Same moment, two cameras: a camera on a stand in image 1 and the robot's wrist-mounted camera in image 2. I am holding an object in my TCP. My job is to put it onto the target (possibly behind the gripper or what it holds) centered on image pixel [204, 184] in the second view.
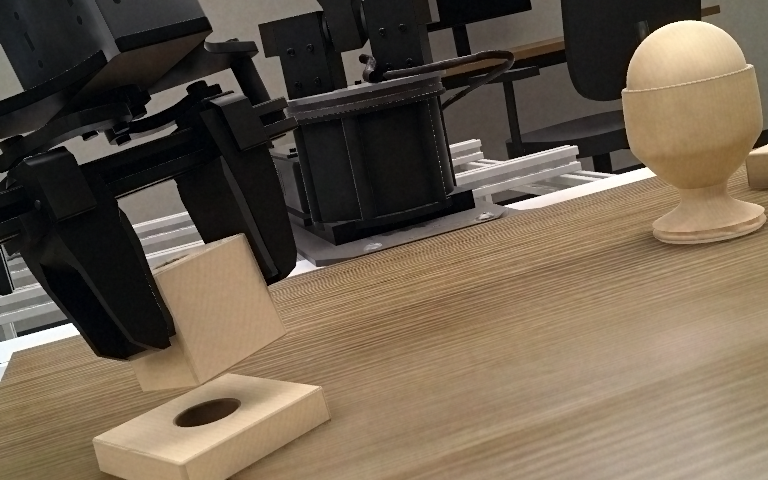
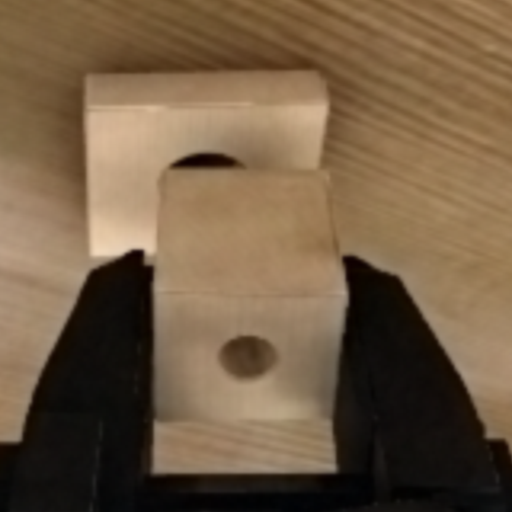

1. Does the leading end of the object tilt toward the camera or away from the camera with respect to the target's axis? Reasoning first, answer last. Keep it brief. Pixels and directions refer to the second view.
If it were straight, the object would be seen about 52° from end-on
It's seen about 43° from end-on
Its tail end leans 52 - 43 = 9° toward the camera, so its leading end points away from the camera
Final answer: Away
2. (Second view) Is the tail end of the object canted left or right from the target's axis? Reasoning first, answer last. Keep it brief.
Leading end at (242, 229)
20 mm back along its center line: (245, 313)
If it were straight, that would be at (254, 325)
The difference has a component of 7.3 px left
At about 5.85 px/mm, that's 7.3 / 5.85 = 1.2 mm
Its tail end leans asin(1.2 / 20) = 3° that way, so its leading end points right
Final answer: Left
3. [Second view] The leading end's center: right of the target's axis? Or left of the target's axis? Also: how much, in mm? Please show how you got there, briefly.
Leading end at (242, 229), target at (204, 184)
Gap along the axis ≈ 11.2 mm
Pushed straight on, it lands at (236, 182)
Its miss has a component of 32.7 px right
Scale that way ≈ 5.06 px/mm
Offset = 32.7 / 5.06 = 6.5 mm
Final answer: Right, 6.5 mm
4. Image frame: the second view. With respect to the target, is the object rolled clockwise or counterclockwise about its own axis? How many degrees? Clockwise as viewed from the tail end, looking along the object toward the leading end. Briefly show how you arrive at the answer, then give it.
Across its leading end, its midline runs from (160, 228) to (323, 229)
Matched to the target, that would run from (160, 227) to (323, 230)
So it's rolled about 1° counterclockwise
Final answer: Counterclockwise, 1°
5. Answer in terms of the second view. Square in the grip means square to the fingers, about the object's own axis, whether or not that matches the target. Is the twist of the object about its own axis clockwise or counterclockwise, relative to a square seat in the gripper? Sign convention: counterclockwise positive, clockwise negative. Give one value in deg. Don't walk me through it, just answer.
0
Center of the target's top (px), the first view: (207, 412)
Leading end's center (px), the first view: (215, 363)
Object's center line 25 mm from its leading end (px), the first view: (177, 277)
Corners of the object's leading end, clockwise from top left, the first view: (141, 393), (228, 343), (290, 333), (200, 386)
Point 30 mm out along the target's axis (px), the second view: (216, 321)
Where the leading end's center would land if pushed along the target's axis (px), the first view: (226, 402)
